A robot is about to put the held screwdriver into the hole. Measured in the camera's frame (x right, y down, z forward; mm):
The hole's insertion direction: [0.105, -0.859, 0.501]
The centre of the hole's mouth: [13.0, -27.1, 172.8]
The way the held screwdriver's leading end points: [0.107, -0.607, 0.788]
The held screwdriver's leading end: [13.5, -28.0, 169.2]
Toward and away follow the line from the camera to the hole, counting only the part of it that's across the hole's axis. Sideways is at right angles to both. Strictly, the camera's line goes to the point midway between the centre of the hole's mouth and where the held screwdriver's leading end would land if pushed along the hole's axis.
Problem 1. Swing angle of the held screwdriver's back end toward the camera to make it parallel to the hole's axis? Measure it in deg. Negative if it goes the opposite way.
-22
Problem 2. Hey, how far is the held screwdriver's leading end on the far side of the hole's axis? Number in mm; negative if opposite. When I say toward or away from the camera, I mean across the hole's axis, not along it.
-3.6
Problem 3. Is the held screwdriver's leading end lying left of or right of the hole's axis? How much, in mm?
Right, 0.6 mm
